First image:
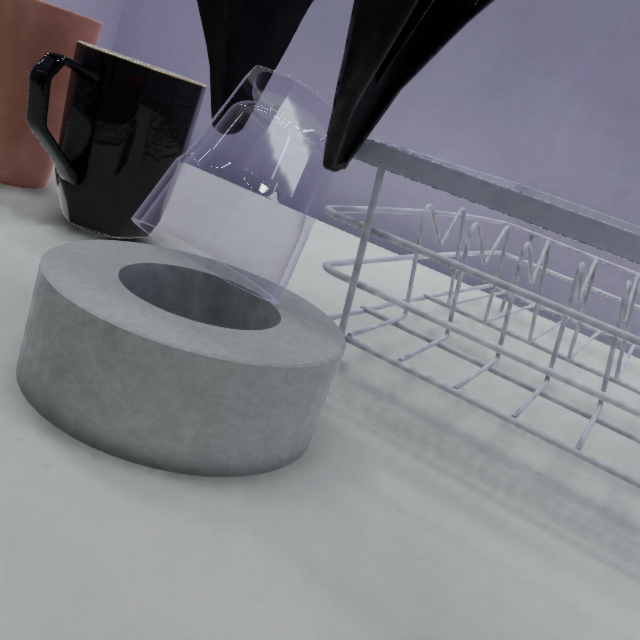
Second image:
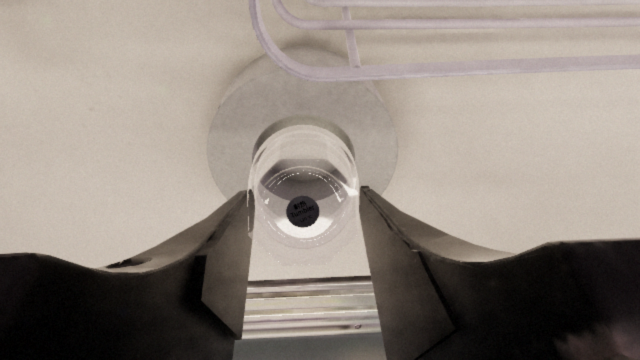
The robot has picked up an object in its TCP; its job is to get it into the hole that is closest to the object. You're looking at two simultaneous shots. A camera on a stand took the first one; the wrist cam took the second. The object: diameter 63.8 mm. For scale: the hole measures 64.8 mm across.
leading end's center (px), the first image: [206, 262]
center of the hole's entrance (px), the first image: [202, 294]
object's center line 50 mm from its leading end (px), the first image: [270, 151]
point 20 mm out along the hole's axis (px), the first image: [216, 246]
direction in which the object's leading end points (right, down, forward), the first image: [-0.48, 0.87, -0.09]
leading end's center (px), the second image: [304, 178]
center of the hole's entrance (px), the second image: [304, 162]
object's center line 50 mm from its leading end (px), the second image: [303, 199]
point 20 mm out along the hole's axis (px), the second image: [304, 180]
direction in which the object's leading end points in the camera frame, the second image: [-0.04, -0.20, 0.98]
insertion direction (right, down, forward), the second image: [-0.05, -0.58, 0.82]
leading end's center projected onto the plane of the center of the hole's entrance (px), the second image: [303, 166]
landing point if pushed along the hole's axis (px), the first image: [197, 294]
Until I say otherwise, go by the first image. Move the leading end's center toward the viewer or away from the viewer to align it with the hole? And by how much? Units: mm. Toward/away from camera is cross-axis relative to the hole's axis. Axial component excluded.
away, 2.3 mm
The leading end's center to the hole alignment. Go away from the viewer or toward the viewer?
away
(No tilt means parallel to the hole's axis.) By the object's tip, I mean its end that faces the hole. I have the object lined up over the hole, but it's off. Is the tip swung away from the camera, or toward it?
Toward the camera.
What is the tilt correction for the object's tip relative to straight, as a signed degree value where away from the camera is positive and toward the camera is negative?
+20°
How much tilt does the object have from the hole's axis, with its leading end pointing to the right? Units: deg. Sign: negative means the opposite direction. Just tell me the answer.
-13
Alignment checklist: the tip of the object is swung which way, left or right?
left
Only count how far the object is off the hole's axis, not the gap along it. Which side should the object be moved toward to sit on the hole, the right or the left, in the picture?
right
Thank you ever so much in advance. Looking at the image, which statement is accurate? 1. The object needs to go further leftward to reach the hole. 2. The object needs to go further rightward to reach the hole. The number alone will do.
2
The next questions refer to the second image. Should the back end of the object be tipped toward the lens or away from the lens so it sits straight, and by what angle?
Away from the lens, 23°
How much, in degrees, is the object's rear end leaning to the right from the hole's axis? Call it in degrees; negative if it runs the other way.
0
